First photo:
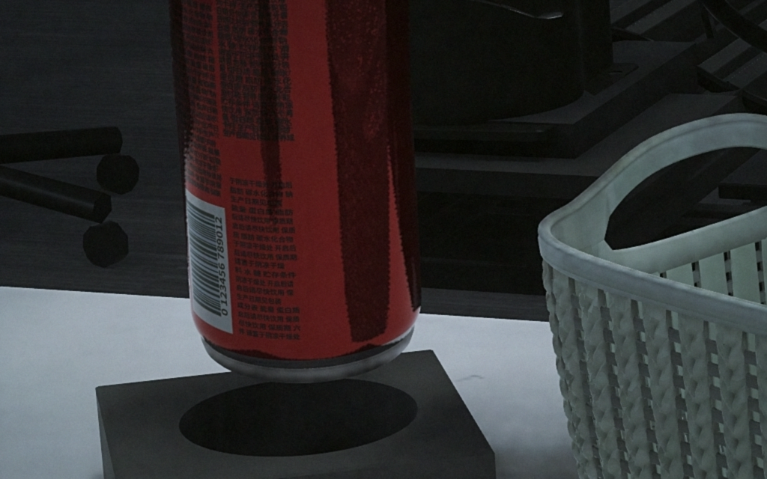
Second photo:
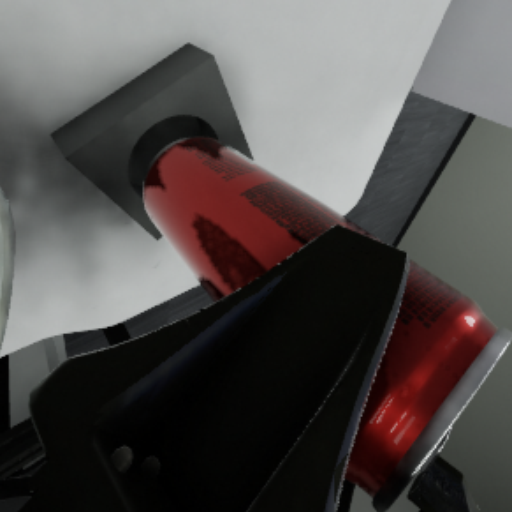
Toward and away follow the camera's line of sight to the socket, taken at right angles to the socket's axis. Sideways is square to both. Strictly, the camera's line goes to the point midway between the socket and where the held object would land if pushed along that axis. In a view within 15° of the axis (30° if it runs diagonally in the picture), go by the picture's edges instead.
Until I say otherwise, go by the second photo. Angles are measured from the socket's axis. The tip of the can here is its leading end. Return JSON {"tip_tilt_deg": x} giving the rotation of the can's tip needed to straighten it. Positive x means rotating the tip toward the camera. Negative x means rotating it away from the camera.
{"tip_tilt_deg": 8.1}
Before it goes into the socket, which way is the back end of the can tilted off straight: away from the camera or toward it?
The back end is tilted 8.1° toward the camera.
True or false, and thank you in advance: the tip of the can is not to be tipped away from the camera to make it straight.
True
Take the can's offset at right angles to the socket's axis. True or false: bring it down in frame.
False
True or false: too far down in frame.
True
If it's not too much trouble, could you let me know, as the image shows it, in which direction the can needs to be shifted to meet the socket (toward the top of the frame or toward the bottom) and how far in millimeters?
Toward the top of the frame, 3 mm
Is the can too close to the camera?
Yes.
